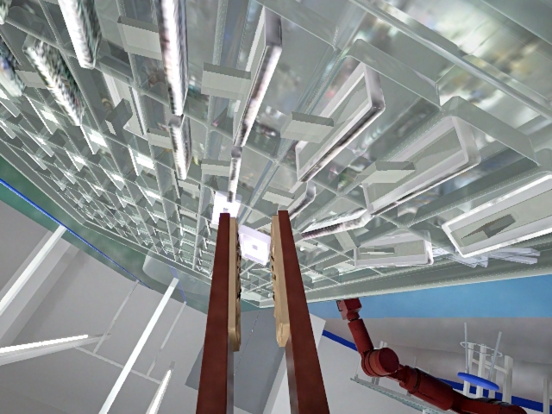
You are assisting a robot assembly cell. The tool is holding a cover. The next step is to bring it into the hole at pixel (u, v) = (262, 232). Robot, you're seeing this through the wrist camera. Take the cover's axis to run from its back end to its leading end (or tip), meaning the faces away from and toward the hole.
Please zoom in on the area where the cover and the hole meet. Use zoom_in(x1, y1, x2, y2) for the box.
zoom_in(200, 130, 380, 310)
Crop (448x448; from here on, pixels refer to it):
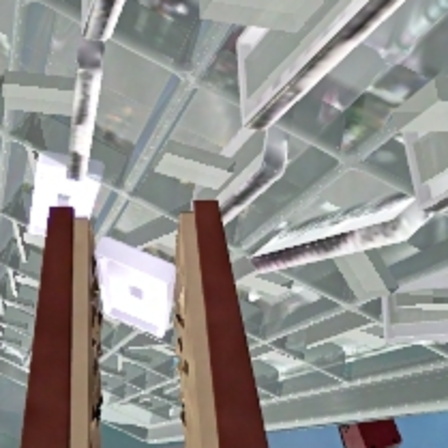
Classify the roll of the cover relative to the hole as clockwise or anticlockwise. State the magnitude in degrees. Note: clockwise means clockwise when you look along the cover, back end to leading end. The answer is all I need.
anticlockwise, 12°
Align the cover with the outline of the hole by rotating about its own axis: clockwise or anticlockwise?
clockwise
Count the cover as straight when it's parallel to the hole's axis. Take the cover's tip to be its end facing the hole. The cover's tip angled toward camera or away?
toward
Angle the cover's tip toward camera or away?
away
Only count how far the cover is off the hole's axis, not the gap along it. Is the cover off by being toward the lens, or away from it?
Toward the lens, 24.6 mm.
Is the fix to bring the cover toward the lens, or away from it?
Away from the lens, 24.6 mm.
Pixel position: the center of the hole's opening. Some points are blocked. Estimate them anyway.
(154,254)
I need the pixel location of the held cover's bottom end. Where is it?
(140,283)
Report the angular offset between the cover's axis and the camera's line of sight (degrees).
75°
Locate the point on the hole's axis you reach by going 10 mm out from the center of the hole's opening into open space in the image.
(134,298)
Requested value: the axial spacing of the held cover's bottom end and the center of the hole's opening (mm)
14.2 mm
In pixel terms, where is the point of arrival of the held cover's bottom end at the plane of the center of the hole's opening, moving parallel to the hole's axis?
(172,211)
